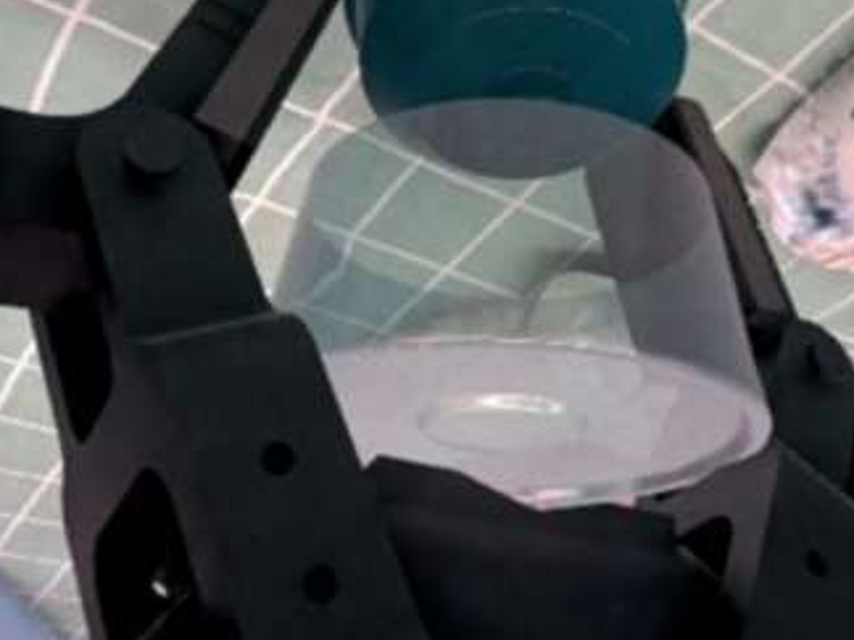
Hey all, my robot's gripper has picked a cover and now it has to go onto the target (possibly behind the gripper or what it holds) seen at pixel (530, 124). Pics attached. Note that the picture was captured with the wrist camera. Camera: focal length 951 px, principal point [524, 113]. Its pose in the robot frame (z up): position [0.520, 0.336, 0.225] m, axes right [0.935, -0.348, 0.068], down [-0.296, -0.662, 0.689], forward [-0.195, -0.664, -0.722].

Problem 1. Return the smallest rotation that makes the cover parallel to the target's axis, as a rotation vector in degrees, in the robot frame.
[-9, 8, 0]
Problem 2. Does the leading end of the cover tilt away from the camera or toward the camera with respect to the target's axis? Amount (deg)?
Toward, 10.8 deg
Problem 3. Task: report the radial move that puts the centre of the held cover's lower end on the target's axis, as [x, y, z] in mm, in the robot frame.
[4.9, 4.1, 0.0]
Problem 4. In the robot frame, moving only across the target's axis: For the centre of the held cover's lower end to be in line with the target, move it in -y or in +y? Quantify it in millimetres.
+y, 4.1 mm
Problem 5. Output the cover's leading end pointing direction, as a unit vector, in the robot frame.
[0.15, 0.15, -0.98]
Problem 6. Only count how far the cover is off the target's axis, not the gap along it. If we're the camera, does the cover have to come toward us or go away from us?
toward us
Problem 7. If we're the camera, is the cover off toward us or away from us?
away from us
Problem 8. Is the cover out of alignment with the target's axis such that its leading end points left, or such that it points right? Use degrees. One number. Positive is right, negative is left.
+5.5
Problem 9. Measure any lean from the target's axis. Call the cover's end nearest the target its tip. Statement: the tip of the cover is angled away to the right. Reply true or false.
true
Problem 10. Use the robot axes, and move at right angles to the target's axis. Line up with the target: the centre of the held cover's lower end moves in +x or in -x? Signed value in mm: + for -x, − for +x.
-4.9
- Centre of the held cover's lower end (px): [509, 216]
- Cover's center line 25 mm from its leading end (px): [502, 428]
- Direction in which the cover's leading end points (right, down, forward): [0.02, -0.82, 0.58]
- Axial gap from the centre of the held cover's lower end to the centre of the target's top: 9.7 mm
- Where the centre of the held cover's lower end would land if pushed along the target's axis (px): [505, 157]
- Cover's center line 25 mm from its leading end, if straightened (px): [523, 408]
